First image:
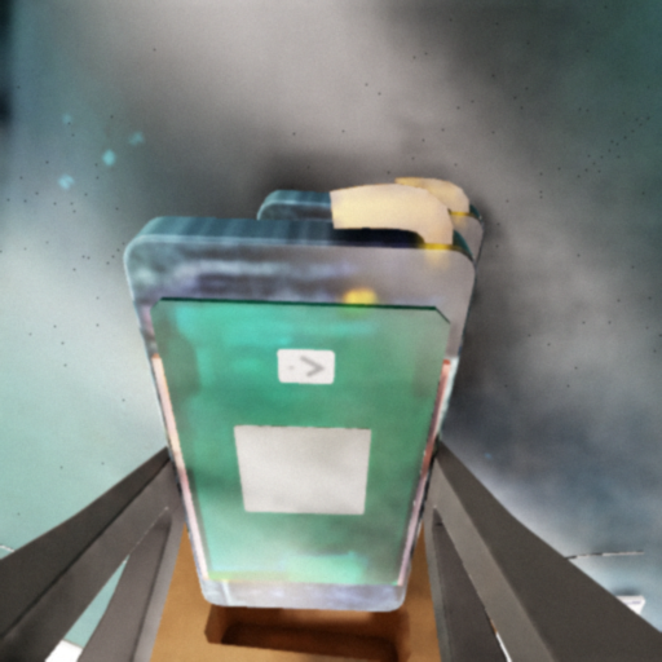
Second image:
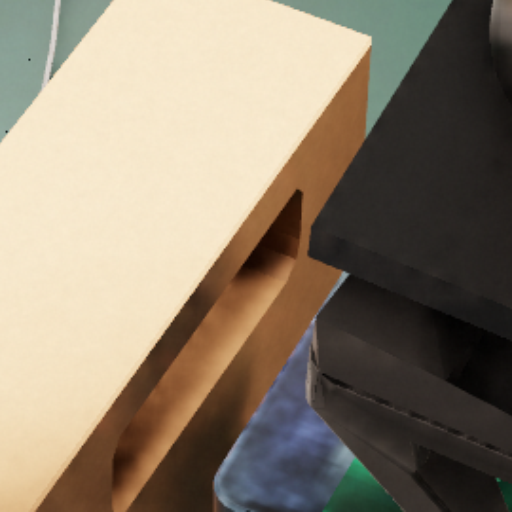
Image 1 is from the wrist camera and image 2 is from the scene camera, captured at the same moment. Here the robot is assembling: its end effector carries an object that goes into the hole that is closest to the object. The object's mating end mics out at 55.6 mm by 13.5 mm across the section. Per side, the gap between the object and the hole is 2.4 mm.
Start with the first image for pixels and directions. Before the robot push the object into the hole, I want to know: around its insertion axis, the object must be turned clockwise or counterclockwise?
Clockwise
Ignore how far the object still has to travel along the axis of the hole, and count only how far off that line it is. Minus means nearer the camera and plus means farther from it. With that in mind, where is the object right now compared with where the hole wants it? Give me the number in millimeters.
+2.8 mm
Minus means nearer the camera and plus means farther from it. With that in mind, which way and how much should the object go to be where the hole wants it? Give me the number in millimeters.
-2.8 mm
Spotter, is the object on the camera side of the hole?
No
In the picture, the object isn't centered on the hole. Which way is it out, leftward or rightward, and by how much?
Leftward, 1.7 mm
